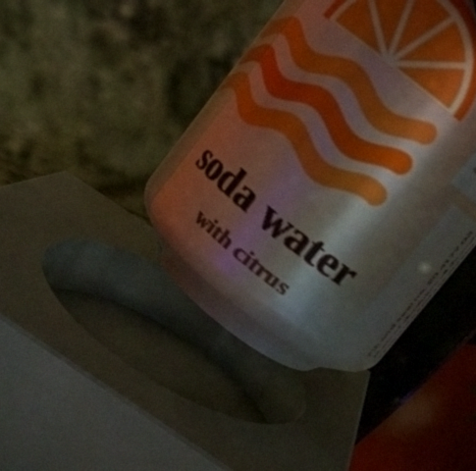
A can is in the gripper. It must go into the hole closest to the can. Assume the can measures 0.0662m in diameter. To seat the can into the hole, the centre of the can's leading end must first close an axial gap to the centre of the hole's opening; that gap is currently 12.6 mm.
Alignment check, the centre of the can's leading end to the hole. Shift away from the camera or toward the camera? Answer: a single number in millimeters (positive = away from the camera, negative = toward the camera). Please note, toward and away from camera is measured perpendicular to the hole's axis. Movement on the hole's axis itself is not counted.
2.7

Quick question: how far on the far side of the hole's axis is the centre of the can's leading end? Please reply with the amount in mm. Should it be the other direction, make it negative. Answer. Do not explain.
-2.7

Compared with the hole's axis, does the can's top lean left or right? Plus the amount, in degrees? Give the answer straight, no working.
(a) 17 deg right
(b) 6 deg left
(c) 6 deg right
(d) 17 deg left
c

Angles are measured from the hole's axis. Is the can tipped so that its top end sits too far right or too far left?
right

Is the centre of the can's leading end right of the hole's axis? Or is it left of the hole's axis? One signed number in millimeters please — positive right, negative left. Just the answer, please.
8.5

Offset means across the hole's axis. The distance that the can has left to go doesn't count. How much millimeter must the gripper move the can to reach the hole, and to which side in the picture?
8.5 mm to the left

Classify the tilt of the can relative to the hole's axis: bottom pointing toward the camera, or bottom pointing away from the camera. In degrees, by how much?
toward, 4 deg
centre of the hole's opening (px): [179, 325]
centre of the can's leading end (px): [235, 305]
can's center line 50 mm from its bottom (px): [372, 132]
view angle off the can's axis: 77 deg
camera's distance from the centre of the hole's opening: 23.5 cm
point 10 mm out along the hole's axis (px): [200, 291]
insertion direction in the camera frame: [-0.53, 0.82, 0.22]
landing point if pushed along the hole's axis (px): [207, 348]
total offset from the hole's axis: 8.9 mm
